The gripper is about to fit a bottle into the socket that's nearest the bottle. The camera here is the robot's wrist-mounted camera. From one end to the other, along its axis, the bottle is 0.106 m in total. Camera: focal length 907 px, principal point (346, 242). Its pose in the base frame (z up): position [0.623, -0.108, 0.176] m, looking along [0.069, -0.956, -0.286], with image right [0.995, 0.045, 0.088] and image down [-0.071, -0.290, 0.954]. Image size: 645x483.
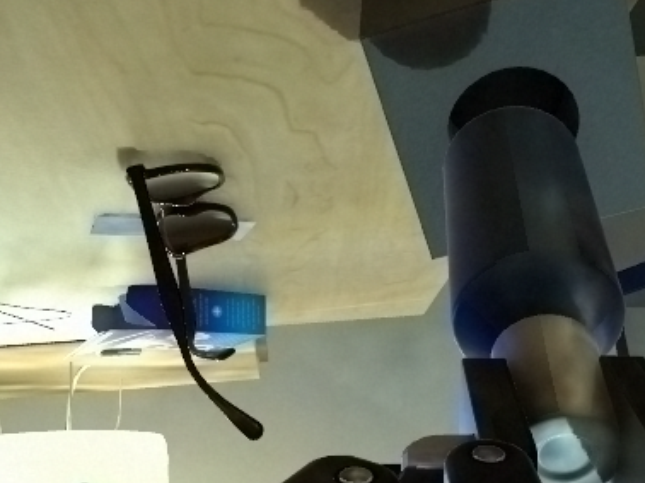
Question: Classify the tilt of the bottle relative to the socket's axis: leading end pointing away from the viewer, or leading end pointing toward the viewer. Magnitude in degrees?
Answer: 1° toward
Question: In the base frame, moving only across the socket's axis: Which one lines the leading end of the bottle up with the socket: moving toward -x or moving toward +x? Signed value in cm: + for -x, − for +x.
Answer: -0.5
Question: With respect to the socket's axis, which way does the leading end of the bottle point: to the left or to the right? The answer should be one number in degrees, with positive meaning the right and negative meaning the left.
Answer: 1
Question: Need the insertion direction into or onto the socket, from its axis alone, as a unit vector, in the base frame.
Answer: [0.13, -0.64, -0.75]
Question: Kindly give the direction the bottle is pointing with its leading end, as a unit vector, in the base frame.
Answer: [0.14, -0.63, -0.76]
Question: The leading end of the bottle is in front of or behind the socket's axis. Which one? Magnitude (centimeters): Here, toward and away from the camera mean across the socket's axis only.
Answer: 0.6 cm in front
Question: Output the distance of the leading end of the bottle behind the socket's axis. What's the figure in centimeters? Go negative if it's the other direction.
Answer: -0.6
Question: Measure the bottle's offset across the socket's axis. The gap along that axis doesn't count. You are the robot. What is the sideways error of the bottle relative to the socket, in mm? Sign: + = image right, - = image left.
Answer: -3 mm
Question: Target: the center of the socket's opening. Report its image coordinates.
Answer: (513, 126)
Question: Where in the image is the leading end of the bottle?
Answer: (509, 162)
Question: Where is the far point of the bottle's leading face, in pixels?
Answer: (523, 215)
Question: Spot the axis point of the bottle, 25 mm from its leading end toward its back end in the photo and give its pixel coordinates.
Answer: (520, 211)
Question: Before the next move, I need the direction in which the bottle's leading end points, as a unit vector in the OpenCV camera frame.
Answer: [0.05, -0.55, 0.83]
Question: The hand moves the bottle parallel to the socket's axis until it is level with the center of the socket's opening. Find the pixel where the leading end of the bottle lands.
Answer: (497, 112)
